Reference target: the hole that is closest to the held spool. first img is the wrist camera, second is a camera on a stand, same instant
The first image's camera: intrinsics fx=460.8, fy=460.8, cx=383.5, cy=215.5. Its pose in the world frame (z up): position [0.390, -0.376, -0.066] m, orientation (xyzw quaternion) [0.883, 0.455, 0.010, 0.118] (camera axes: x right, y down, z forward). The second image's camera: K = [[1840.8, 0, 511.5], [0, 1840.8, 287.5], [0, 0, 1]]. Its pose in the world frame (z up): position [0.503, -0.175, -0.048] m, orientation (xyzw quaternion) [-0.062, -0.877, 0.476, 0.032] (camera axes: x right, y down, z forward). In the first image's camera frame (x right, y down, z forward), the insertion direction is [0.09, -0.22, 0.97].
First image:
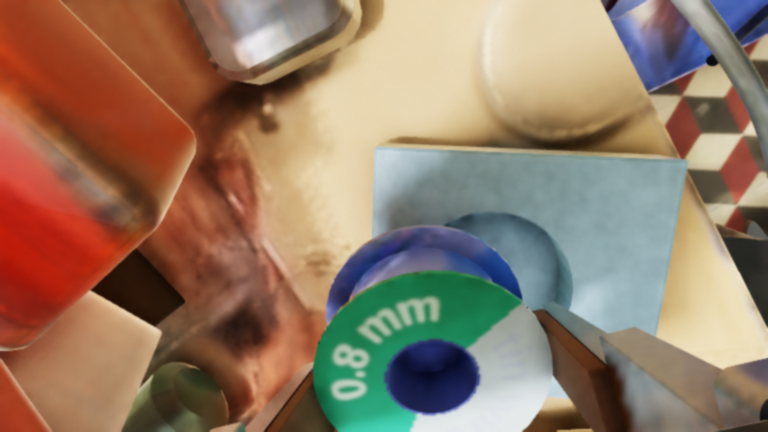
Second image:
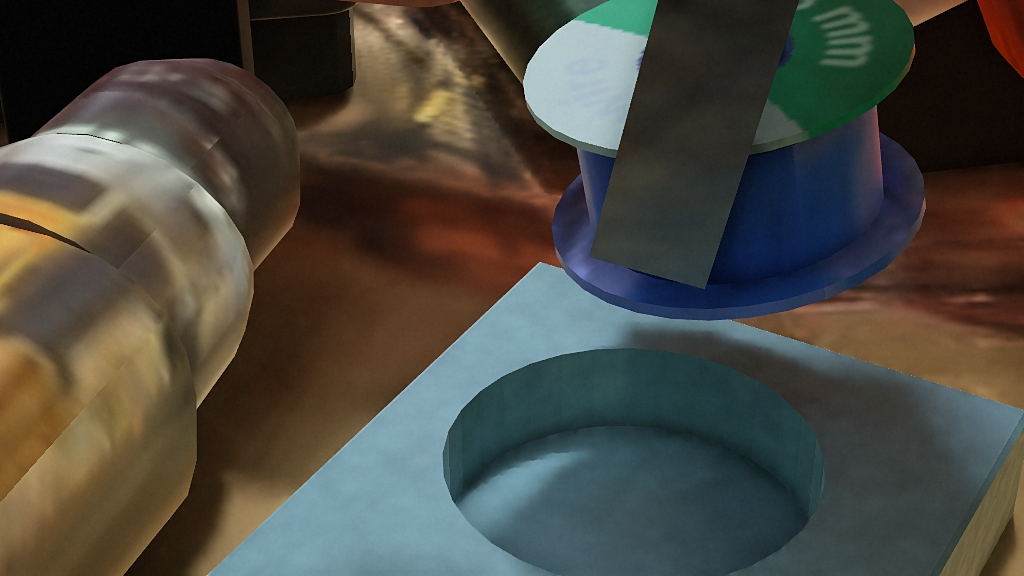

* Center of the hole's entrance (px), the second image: [632, 457]
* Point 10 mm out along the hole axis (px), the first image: [492, 302]
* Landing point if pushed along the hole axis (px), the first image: [424, 275]
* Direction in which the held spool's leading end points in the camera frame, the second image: [0.18, 0.82, 0.54]
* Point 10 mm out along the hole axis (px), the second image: [634, 405]
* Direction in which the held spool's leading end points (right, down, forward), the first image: [0.00, -0.37, 0.93]
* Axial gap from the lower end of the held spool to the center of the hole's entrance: 33.1 mm
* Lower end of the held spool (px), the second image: [736, 213]

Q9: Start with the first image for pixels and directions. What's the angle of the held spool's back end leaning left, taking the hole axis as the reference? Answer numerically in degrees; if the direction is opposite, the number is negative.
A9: -3

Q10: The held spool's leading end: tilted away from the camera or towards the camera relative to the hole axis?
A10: Towards
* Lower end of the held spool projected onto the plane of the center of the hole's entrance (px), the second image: [723, 388]
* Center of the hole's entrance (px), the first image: [488, 291]

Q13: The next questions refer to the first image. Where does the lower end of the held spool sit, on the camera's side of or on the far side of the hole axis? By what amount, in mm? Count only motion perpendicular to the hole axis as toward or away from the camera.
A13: Camera's side, 9.8 mm

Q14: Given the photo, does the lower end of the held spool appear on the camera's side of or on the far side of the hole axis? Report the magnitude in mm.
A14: Camera's side, 9.8 mm
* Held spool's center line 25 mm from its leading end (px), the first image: [431, 372]
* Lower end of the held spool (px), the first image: [423, 313]

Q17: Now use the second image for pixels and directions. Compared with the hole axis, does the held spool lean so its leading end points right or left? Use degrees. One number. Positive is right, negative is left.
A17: 10

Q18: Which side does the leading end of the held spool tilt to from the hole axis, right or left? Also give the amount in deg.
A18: Right, 10 degrees

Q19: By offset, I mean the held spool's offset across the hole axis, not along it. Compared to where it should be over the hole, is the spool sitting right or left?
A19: right

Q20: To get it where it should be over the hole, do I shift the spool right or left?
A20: left
